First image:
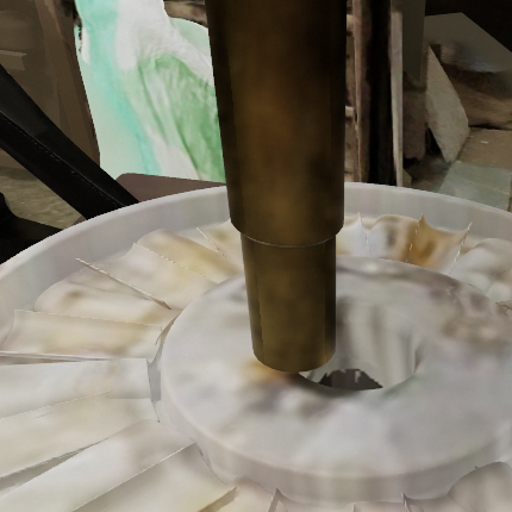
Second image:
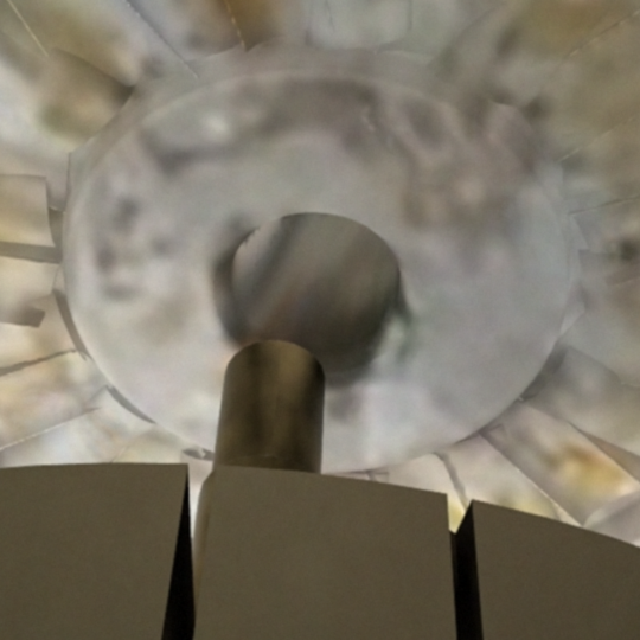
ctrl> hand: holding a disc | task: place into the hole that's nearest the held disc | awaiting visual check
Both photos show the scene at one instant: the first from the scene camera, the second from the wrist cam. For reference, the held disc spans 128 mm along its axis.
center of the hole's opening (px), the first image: (356, 342)
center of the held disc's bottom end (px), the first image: (294, 348)
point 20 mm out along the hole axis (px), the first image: (357, 235)
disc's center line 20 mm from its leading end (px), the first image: (288, 232)
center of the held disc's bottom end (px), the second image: (275, 378)
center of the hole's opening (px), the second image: (314, 297)
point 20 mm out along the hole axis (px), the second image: (306, 404)
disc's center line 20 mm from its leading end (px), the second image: (265, 489)
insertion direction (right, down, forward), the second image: [0.04, -0.62, 0.78]
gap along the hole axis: 3.3 mm
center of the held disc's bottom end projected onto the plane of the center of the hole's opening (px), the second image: (276, 361)
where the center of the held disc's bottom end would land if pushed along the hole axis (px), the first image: (295, 364)
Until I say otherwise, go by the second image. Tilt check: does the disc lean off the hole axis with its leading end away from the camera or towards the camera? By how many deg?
0°
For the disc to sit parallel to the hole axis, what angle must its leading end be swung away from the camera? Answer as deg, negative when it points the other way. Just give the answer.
0
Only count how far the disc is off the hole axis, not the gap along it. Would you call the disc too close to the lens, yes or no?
No
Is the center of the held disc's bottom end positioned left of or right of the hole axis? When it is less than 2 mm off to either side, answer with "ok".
left
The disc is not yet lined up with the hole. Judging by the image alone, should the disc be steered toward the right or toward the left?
Toward the right
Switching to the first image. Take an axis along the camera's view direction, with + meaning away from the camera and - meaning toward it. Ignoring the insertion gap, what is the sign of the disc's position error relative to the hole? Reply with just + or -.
-
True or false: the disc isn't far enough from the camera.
True
